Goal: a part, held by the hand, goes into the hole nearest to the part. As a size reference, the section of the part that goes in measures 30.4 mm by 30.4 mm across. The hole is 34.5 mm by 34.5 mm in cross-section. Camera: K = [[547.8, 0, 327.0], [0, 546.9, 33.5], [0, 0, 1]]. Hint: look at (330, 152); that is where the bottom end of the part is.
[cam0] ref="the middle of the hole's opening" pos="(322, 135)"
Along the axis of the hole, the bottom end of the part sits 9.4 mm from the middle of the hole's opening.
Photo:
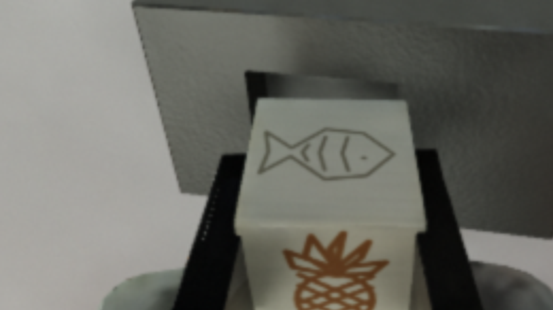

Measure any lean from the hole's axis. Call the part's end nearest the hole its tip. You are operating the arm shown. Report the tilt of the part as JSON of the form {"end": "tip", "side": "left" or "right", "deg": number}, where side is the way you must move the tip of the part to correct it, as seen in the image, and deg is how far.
{"end": "tip", "side": "right", "deg": 9.4}

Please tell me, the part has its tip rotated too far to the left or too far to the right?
Too far to the left.

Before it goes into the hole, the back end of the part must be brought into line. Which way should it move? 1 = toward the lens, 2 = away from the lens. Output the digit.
2

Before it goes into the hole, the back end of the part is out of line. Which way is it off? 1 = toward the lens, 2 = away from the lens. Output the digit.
1

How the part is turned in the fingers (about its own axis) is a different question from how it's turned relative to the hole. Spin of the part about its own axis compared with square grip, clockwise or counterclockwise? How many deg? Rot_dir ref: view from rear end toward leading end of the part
clockwise, 1.5°

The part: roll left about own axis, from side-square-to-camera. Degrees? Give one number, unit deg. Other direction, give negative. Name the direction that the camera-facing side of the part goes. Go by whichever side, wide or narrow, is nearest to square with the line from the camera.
-0.3

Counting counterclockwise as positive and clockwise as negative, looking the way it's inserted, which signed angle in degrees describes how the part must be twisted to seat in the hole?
2.4°

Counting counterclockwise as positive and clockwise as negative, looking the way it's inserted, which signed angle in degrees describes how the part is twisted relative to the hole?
-2.4°

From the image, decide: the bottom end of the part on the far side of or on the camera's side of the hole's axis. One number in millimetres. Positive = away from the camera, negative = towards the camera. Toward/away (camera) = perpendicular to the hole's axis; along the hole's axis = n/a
-5.0
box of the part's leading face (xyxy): [256, 96, 407, 200]
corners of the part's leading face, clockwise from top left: (256, 96), (407, 98), (396, 200), (264, 198)
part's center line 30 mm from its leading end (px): (329, 279)
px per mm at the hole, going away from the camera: 3.1
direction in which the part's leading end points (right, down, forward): [0.01, -0.54, 0.84]
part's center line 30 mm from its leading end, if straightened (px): (300, 277)
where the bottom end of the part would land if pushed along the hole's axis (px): (338, 123)
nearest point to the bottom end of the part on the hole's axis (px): (314, 164)
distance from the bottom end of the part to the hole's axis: 5.7 mm
